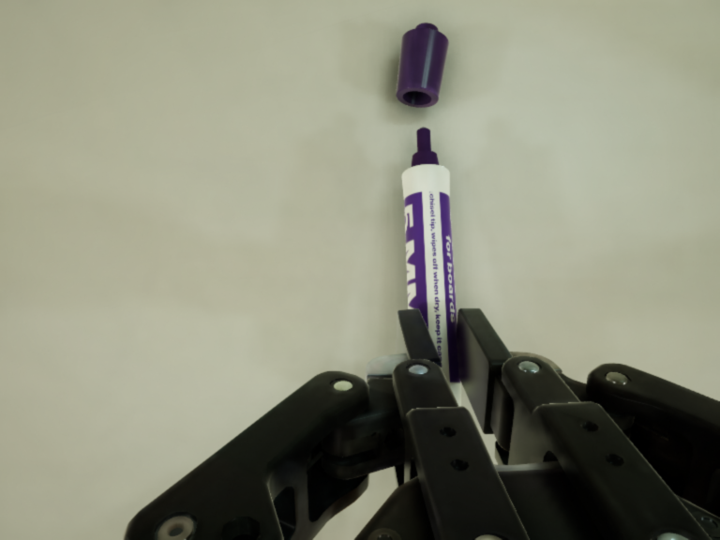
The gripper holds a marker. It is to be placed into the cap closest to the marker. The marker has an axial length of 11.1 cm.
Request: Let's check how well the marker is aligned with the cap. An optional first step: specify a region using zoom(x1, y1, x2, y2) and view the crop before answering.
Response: zoom(340, 10, 510, 180)
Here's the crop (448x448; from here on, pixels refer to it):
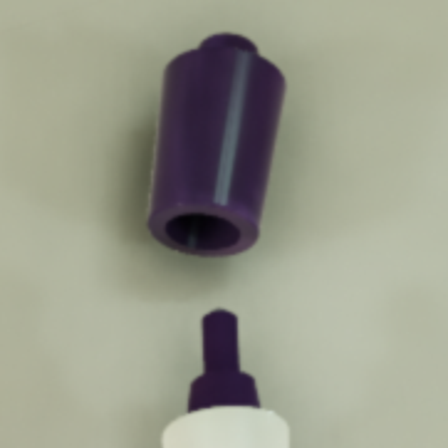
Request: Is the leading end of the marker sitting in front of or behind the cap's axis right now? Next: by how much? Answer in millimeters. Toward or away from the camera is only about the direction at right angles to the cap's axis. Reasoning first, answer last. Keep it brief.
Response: Leading end at [218, 307], cap at [202, 232]
Gap along the axis ≈ 14.5 mm
Pushed straight in, it lands at [232, 210]
Its miss has a component of 25.5 px toward the viewer
Scale that way ≈ 3.31 px/mm
Offset = 25.5 / 3.31 = 7.7 mm
Answer: 7.7 mm in front
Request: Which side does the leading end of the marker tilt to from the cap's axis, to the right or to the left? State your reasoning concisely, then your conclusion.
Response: Leading end at [218, 307]
10 mm back along its center line: [221, 372]
If it were straight, that would be at [209, 374]
The difference has a component of 12.2 px to the right
At about 7.24 px/mm, that's 12.2 / 7.24 = 1.7 mm
Its tail end leans asin(1.7 / 10) = 10° that way, so its leading end points to the left
Answer: Left
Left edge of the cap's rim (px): [164, 227]
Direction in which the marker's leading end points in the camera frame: [-0.01, -0.97, 0.25]
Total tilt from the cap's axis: 12 degrees
